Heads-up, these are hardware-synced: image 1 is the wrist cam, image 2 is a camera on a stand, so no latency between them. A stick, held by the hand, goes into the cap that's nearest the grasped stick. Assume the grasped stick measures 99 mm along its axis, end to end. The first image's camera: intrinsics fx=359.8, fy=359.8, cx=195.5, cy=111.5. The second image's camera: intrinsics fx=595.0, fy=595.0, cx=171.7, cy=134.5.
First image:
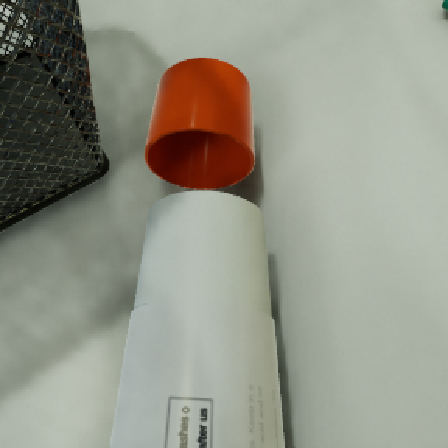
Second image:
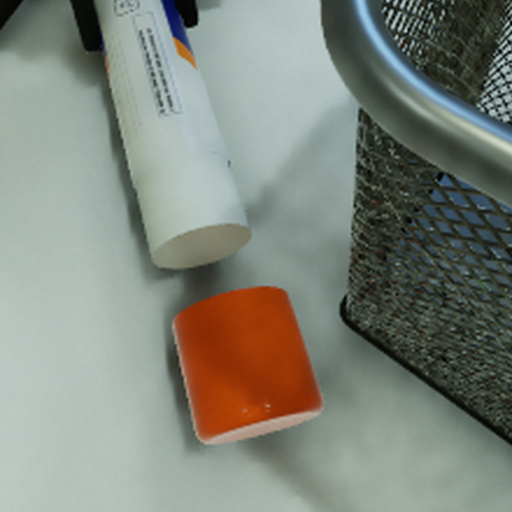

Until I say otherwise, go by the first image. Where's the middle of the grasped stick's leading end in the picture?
(205, 220)

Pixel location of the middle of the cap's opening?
(198, 162)

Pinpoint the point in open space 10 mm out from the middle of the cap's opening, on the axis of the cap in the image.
(195, 199)

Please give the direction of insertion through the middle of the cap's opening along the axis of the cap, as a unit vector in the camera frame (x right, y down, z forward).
[0.07, -0.75, 0.65]

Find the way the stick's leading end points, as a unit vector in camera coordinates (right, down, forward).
[0.06, -0.74, 0.67]

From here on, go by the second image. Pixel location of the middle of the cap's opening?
(230, 309)

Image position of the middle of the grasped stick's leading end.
(202, 247)

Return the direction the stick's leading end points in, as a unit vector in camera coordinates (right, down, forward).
[0.23, 0.82, -0.52]

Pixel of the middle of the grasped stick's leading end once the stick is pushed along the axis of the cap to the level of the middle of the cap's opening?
(218, 310)

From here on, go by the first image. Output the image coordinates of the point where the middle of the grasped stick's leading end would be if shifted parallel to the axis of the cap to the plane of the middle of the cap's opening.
(209, 159)

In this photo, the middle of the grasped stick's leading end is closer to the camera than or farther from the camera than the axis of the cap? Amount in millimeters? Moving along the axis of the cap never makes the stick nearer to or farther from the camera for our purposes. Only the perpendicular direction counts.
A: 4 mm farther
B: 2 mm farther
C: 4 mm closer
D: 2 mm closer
D
